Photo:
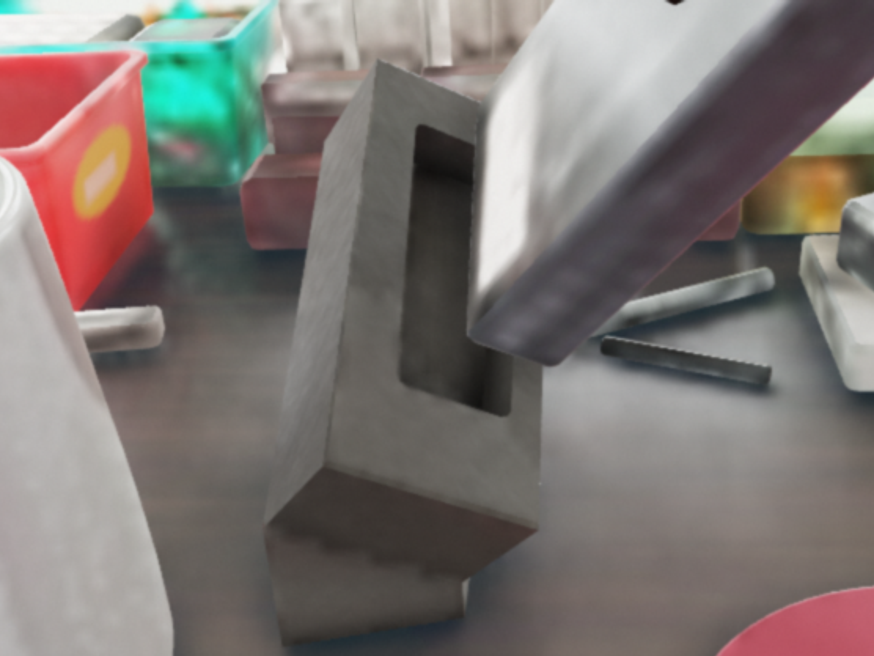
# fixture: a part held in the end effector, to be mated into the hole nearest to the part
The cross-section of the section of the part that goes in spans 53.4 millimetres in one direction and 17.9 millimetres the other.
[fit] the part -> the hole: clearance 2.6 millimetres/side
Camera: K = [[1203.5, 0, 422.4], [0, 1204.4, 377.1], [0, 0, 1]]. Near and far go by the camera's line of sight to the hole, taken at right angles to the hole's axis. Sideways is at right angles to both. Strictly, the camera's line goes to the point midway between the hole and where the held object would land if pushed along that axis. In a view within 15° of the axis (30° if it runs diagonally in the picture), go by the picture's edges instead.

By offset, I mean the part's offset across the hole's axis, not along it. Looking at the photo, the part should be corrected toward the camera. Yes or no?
Yes
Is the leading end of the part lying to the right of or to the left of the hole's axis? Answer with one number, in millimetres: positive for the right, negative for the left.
+3.2
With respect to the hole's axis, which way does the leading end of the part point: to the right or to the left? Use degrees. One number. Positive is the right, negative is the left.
+1
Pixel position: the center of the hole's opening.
[461, 262]
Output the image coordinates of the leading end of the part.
[510, 234]
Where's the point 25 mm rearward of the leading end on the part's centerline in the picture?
[586, 148]
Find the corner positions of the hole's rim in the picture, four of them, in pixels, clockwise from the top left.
[416, 121], [521, 164], [510, 420], [389, 380]
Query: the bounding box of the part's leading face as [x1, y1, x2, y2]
[457, 109, 556, 373]
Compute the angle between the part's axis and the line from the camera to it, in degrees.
47
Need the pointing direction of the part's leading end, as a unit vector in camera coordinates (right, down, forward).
[-0.43, 0.46, 0.78]
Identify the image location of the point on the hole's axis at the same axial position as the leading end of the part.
[488, 231]
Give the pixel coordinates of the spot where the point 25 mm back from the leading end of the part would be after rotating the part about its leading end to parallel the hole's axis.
[589, 149]
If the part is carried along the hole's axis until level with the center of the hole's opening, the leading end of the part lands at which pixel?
[483, 264]
